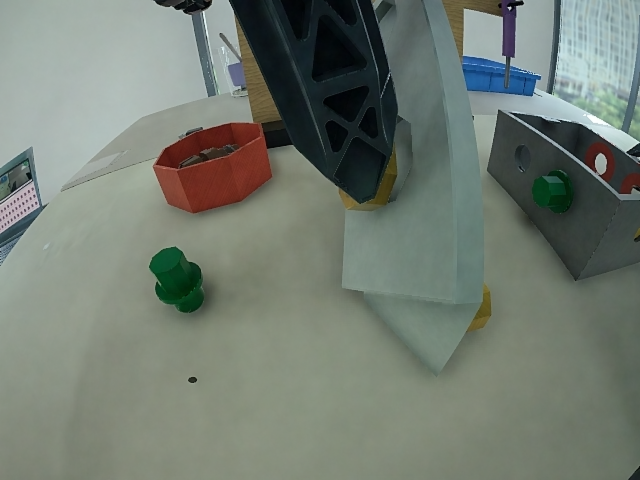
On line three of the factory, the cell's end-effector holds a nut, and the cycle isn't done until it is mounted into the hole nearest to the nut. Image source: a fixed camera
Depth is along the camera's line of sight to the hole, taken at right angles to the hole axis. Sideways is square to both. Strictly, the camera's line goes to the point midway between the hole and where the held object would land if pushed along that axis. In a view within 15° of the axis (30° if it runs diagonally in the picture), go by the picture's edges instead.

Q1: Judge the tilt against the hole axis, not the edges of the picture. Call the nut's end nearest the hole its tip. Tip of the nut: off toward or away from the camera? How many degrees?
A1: Toward, 2°
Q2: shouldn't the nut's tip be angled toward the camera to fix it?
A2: no
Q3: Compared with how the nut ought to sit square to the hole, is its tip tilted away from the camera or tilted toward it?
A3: Toward it
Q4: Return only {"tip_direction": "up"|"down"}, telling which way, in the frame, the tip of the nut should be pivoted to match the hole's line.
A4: {"tip_direction": "down"}
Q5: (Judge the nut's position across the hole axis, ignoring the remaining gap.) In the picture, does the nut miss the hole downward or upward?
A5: It misses downward in the picture.
